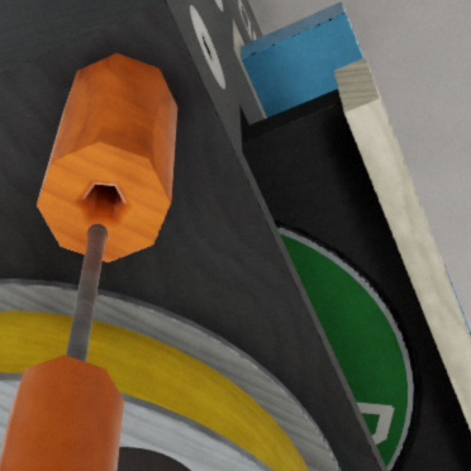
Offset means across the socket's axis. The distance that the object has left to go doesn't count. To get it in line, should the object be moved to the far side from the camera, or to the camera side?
To the camera side, 2 mm.
